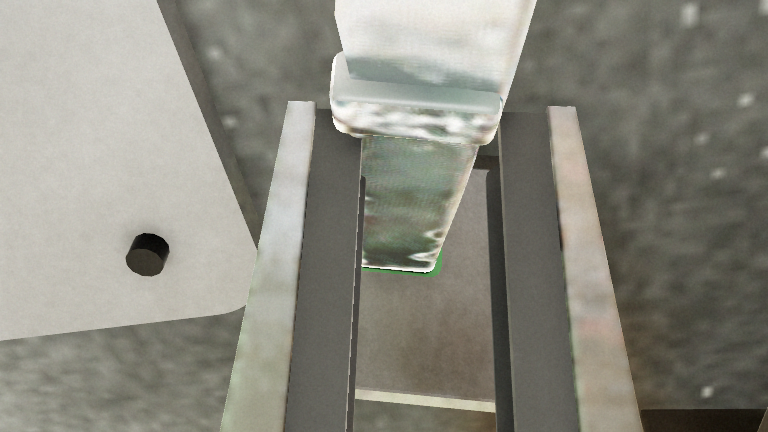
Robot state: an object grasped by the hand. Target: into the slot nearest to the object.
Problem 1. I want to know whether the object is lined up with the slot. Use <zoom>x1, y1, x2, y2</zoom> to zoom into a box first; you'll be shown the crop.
<zoom>310, 130, 530, 350</zoom>
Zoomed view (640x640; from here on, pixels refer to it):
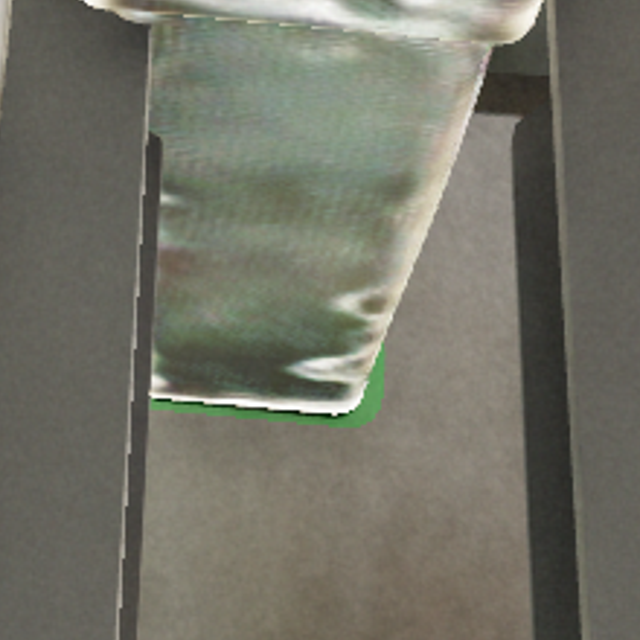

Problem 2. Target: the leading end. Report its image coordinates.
(247, 370)

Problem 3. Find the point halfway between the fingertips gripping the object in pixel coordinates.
(344, 66)

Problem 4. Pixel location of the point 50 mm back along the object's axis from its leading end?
(270, 200)

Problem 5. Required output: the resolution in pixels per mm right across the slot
9.6

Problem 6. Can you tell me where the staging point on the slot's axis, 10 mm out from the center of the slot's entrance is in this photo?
(253, 338)

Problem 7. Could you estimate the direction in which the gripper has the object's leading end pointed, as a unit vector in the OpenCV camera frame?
[-0.02, 0.29, 0.96]

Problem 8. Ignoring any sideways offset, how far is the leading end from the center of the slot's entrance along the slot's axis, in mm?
Can't tell exactly when looking along the axis: probably 12 to 36 mm. A side view would help.

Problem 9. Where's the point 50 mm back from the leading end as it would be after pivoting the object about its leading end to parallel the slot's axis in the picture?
(263, 200)

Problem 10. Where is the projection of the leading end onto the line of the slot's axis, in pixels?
(257, 297)

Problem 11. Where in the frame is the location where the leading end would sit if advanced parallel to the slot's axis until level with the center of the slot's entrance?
(242, 428)

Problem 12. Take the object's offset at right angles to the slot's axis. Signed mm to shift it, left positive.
-0.9 mm

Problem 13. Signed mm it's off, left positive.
0.9 mm

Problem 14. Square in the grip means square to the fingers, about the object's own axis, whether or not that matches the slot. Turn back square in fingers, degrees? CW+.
-3°

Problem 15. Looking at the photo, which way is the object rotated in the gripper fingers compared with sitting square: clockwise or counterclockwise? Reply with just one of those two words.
clockwise

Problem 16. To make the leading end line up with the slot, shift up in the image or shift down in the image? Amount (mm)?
Up, 6.9 mm

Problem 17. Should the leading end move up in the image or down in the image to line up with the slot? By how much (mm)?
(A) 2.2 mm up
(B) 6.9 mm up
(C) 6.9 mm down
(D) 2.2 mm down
B

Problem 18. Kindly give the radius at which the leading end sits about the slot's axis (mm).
7.0 mm
